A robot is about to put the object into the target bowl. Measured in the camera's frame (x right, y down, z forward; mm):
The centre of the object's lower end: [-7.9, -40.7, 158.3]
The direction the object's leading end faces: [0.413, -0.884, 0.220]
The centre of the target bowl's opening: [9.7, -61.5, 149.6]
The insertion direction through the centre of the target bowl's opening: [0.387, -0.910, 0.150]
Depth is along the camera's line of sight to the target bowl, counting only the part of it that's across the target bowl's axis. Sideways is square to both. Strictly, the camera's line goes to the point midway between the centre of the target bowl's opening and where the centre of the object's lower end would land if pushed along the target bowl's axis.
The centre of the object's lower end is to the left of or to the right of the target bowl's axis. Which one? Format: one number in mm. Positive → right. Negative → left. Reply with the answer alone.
-6.3
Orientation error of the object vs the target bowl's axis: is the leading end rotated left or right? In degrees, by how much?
right, 3°
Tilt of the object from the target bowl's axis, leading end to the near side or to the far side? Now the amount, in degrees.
far side, 4°
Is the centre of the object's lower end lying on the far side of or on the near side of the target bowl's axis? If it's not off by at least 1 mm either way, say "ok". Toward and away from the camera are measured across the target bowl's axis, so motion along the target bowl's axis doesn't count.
far side
